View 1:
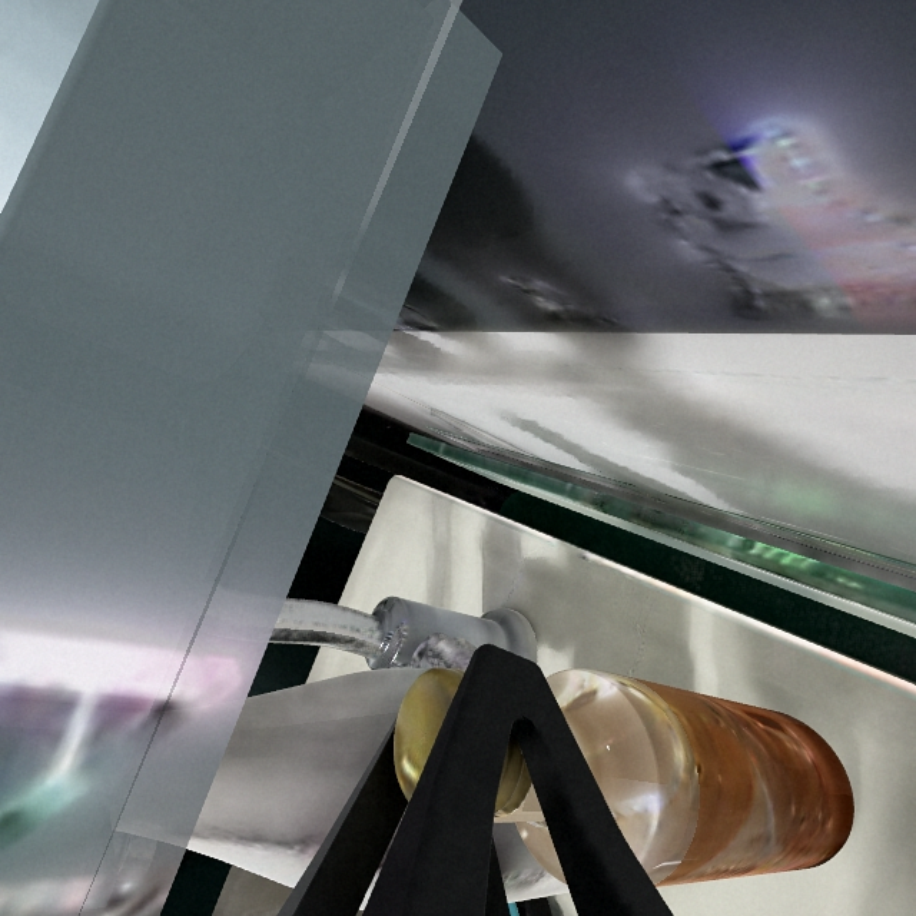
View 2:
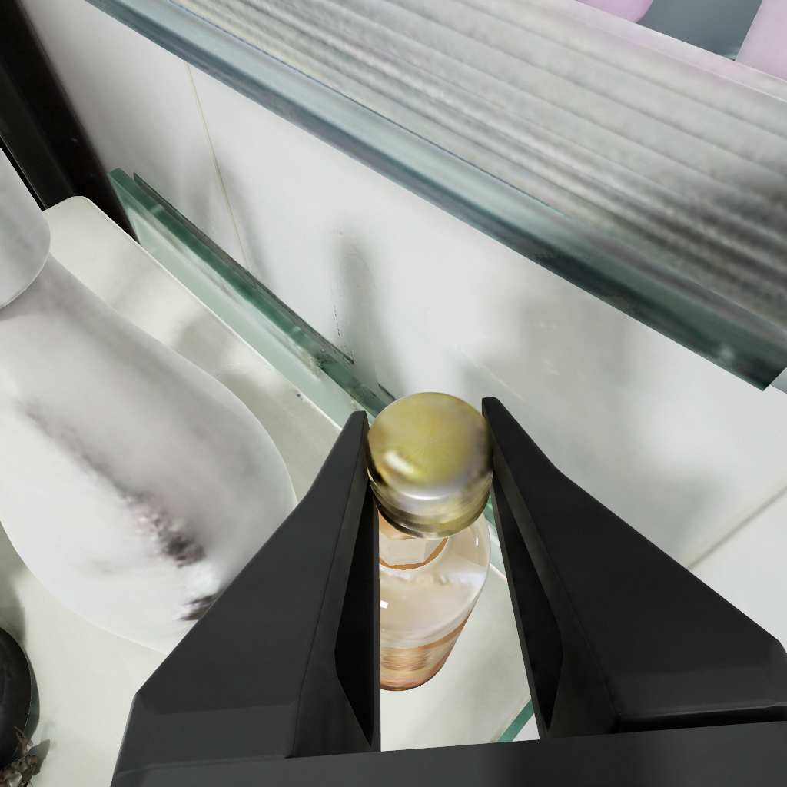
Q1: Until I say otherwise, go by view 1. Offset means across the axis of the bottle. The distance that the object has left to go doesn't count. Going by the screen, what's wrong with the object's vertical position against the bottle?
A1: It's high
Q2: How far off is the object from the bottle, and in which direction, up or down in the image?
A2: 4.1 mm up
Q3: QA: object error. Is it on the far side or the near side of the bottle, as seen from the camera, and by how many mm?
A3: Near side, 5.0 mm
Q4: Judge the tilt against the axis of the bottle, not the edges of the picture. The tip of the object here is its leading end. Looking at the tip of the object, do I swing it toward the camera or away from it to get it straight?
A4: Away
